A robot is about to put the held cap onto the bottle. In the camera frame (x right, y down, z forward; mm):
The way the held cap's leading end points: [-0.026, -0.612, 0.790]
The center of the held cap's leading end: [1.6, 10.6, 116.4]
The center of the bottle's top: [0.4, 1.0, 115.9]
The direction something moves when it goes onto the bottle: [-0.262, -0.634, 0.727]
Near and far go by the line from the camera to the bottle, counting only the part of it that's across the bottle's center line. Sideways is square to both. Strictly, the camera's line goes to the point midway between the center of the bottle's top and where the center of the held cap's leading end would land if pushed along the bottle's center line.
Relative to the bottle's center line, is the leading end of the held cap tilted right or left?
Right

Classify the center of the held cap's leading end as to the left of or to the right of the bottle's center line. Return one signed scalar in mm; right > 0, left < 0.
-2

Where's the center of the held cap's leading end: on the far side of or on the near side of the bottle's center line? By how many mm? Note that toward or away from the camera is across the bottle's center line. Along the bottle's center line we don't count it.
7 mm to the far side

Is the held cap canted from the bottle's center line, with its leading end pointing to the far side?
Yes
